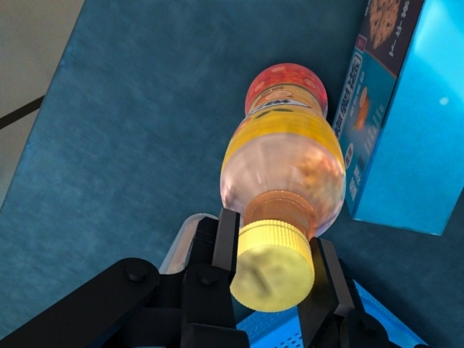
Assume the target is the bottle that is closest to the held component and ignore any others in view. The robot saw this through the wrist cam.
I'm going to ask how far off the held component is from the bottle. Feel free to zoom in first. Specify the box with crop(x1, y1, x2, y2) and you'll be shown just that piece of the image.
crop(170, 130, 340, 300)
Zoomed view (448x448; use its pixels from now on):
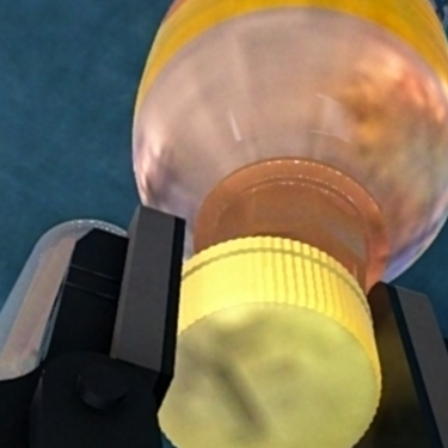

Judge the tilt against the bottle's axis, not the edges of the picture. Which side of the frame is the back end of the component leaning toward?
Right

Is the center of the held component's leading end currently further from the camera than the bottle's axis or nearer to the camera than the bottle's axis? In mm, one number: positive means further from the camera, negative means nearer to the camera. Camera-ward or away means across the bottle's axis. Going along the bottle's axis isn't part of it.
-4

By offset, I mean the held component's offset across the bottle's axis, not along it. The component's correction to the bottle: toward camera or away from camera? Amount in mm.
Away from camera, 4 mm.

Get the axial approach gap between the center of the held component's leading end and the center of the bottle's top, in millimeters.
15 mm

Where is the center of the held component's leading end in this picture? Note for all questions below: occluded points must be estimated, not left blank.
x=260, y=330

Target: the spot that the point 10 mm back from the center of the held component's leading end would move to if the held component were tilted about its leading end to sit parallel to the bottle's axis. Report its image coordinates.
x=257, y=377

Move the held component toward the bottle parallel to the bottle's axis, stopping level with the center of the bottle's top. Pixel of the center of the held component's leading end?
x=263, y=268

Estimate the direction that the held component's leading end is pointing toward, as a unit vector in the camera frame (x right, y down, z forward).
[0.03, -0.41, 0.91]

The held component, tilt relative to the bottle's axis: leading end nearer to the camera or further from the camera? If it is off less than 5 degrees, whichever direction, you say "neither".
neither

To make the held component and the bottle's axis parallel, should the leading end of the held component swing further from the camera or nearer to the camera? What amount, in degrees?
Nearer, 1 degree

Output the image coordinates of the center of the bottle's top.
x=288, y=289
